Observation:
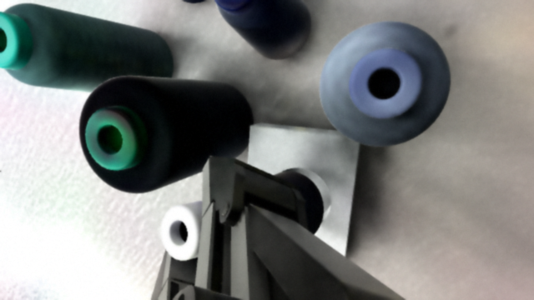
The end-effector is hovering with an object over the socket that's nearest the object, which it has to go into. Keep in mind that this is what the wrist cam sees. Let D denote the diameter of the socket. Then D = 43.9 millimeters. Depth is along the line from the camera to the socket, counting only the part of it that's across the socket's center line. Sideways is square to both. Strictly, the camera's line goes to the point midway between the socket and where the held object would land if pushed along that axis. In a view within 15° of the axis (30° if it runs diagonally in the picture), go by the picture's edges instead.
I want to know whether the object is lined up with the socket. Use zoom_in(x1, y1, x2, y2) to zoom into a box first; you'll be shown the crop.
zoom_in(120, 40, 380, 300)
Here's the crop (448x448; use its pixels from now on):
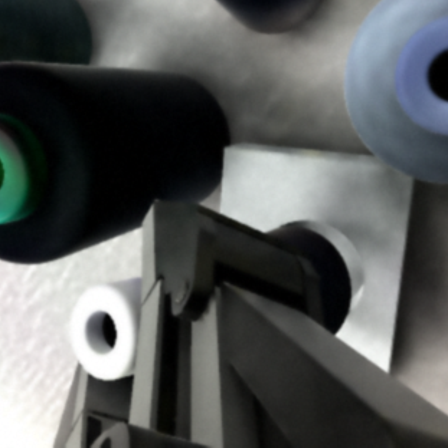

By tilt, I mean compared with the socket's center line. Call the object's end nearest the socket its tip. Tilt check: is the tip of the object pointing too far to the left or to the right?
right

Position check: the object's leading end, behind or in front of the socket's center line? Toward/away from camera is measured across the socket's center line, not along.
In front

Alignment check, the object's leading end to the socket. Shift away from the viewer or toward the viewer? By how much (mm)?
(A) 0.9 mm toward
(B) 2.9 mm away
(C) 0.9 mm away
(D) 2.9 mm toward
B

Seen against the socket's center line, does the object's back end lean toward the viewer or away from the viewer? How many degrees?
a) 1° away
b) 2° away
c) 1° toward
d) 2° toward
d

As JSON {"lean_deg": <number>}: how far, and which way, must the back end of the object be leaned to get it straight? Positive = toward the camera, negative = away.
{"lean_deg": -2}
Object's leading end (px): (296, 286)
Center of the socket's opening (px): (307, 274)
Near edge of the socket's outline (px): (335, 228)
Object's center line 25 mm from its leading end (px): (260, 295)
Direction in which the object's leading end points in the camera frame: [0.52, 0.05, 0.86]
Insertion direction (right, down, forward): [0.27, -0.15, 0.95]
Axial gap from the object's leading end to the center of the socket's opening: 24.2 mm
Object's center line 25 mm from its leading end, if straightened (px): (279, 312)
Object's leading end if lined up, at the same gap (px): (295, 295)
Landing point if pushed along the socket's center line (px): (308, 267)
